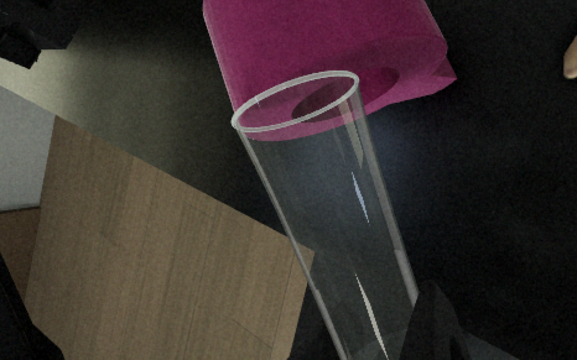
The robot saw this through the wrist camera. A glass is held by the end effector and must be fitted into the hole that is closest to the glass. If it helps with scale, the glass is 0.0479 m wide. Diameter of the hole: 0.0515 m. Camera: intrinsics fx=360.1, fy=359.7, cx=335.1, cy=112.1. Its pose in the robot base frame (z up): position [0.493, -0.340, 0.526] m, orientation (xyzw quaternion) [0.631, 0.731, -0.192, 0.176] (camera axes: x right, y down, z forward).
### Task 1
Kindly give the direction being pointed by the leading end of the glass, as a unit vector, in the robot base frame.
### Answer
[-0.84, -0.54, 0.04]
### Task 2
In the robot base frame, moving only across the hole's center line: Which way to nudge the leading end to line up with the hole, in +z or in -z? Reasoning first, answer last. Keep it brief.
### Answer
Move right ≈ 19.1 mm, along [-0.50, 0.74, -0.46]
Move away from the camera ≈ 30.0 mm, along [0.26, -0.38, -0.89]
z: 19.1 × -0.46 + 30.0 × -0.89 = -35.5 mm
Final answer: -z
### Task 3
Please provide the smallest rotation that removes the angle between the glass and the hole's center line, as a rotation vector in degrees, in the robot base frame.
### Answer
[1, -2, 2]
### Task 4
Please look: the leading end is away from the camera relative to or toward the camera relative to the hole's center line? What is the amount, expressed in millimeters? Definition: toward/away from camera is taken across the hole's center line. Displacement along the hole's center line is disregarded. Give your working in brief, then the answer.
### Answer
Leading end at [296, 102], hole at [346, 97]
Gap along the axis ≈ 3.9 mm
Pushed straight in, it lands at [293, 92]
Its miss has a component of 24.0 px toward the camera
Scale that way ≈ 0.8 px/mm
Offset = 24.0 / 0.8 = 30.0 mm
Final answer: 30.0 mm toward
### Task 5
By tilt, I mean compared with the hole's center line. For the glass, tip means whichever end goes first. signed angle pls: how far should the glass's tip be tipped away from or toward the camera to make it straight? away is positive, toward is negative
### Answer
+3°
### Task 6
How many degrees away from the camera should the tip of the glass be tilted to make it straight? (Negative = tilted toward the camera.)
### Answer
3°
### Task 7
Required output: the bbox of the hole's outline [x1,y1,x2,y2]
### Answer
[291, 67, 400, 122]
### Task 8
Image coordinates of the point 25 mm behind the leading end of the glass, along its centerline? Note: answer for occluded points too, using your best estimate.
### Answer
[320, 167]
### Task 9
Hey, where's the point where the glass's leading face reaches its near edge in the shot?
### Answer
[282, 82]
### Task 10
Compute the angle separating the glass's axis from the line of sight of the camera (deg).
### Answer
73
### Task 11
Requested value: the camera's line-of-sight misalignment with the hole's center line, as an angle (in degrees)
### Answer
73
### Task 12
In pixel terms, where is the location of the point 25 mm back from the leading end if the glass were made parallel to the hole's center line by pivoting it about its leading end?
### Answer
[321, 166]
